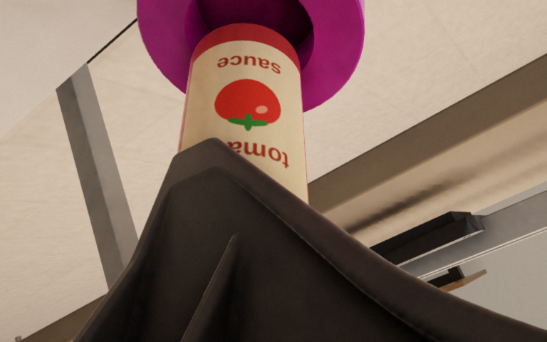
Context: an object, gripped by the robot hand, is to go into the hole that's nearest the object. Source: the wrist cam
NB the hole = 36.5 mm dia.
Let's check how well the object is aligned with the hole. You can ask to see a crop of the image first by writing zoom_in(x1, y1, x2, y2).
zoom_in(170, 0, 450, 280)
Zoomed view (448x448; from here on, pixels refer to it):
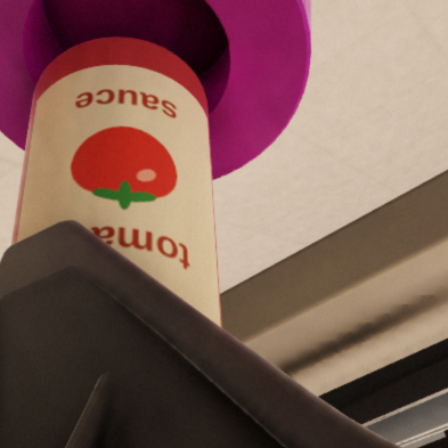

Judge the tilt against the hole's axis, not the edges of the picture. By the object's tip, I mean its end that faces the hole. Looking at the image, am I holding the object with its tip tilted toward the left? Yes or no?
Yes

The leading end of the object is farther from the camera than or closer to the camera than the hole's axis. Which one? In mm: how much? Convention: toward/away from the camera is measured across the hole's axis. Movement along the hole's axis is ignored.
8.3 mm farther

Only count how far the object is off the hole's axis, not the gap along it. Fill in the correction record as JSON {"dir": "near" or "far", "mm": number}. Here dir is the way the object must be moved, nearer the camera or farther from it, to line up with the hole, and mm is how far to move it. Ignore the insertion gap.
{"dir": "near", "mm": 8.3}
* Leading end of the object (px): [120, 106]
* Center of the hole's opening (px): [125, 60]
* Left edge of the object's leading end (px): [34, 90]
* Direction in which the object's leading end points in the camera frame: [-0.01, -0.77, 0.63]
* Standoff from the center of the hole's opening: 2.3 mm
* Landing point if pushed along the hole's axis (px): [122, 98]
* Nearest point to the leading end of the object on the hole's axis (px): [123, 68]
